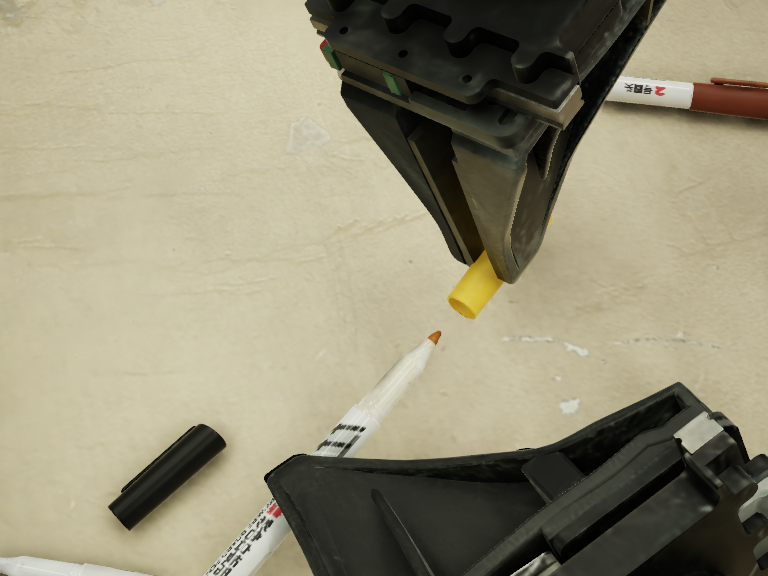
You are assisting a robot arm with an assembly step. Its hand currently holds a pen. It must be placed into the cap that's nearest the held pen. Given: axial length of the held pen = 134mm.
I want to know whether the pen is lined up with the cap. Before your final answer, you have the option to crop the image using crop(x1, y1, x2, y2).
crop(360, 240, 520, 400)
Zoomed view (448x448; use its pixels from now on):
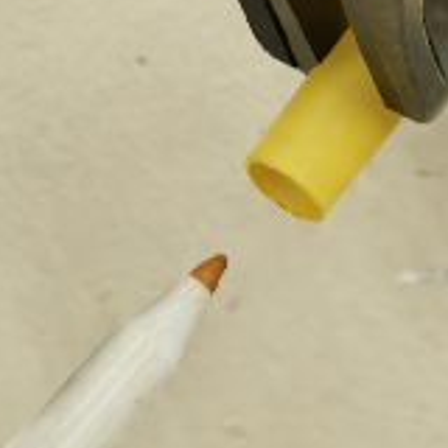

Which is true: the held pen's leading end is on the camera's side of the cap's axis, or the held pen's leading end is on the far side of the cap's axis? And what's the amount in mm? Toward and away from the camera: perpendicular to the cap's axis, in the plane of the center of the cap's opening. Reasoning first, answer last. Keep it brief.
Leading end at [225, 255], cap at [283, 190]
Gap along the axis ≈ 10.3 mm
Pushed straight in, it lands at [280, 183]
Its miss has a component of 4.7 px towards the camera
Scale that way ≈ 2.82 px/mm
Offset = 4.7 / 2.82 = 1.7 mm
Answer: camera's side, 1.7 mm

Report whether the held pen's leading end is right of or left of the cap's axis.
left

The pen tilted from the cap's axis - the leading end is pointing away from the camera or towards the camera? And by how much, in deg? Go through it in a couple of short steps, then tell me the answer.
If it were straight, the pen would be seen about 74° from end-on
It's seen about 76° from end-on
Its rear end leans 76 - 74 = 2° away from the camera, so its leading end points towards the camera
Answer: towards, 2 degrees

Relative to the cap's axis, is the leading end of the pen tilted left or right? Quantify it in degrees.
right, 3 degrees
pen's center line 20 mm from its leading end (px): [105, 393]
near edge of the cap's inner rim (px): [291, 180]
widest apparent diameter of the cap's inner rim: 86 px
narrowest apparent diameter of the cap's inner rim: 26 px
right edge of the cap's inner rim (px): [317, 217]
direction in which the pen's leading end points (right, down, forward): [0.65, -0.72, 0.25]
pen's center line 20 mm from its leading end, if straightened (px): [114, 399]
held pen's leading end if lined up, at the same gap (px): [227, 263]
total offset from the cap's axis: 1.8 mm
